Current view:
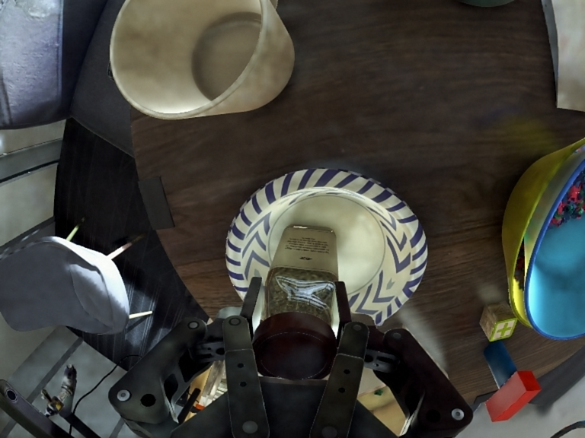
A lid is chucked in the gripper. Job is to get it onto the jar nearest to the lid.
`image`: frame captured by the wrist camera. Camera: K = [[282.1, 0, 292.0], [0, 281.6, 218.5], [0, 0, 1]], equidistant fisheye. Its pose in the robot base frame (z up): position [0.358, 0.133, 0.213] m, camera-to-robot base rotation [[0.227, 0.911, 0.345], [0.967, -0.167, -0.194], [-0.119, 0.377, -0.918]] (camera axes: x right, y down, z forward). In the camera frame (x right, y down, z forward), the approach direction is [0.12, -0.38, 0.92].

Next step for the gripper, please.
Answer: Swing the lid's rear end 4° to the left and 4° away from the viewer, pivoting on its leading end. Then guide it straight on.
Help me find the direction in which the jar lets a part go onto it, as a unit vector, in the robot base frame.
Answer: [0.00, 0.00, -1.00]
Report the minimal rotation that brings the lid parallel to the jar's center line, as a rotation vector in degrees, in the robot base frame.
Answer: [5, 3, 0]
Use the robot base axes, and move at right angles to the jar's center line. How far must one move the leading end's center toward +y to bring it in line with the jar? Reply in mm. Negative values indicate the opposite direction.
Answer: -0.4
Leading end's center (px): (294, 343)
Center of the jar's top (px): (295, 335)
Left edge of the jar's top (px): (260, 329)
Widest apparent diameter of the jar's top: 69 px
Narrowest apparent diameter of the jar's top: 47 px
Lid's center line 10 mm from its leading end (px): (293, 356)
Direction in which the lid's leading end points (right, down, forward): [0.05, -0.32, 0.95]
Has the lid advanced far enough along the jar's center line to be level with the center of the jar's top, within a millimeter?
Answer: No
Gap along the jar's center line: 6.2 mm
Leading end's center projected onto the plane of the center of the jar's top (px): (295, 334)
